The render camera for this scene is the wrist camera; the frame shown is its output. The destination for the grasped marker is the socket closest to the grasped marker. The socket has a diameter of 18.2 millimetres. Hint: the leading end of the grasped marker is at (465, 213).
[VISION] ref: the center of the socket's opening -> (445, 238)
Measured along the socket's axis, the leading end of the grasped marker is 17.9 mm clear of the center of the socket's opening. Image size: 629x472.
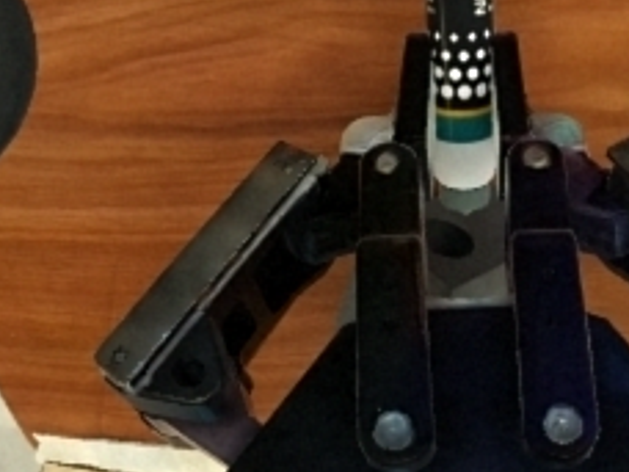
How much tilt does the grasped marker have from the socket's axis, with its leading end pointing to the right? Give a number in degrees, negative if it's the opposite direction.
20

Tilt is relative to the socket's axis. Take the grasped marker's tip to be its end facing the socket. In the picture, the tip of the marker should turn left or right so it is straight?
left

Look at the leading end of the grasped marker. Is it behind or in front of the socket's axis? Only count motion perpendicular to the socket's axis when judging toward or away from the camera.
In front

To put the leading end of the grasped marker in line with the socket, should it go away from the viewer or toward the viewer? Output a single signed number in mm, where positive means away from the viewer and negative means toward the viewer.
11.9

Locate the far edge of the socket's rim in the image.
(451, 222)

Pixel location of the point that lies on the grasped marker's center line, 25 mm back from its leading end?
(462, 127)

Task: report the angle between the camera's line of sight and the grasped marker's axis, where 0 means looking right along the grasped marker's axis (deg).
61

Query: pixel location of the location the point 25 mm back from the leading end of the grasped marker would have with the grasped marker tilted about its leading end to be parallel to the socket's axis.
(496, 135)

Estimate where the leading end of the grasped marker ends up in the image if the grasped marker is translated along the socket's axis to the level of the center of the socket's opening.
(445, 263)
